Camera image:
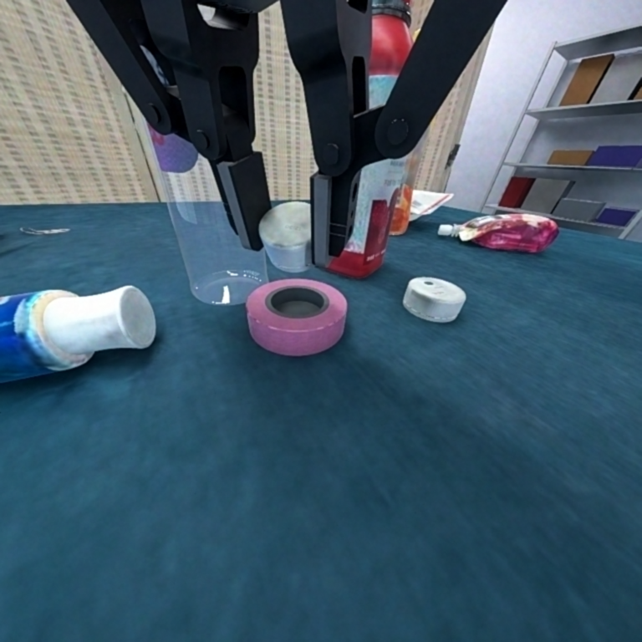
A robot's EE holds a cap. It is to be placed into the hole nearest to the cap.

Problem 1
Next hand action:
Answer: Tilt the cap's top 10 deg right and 28 deg to the far side, pivoting on its leading end. Then push it straight in.
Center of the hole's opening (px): (297, 300)
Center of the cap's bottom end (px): (297, 249)
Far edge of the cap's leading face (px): (295, 229)
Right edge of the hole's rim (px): (324, 300)
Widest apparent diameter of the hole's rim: 54 px
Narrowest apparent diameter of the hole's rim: 27 px
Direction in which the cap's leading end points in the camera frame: [0.08, 0.44, 0.90]
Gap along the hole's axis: 31.4 mm
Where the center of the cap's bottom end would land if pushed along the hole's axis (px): (297, 299)
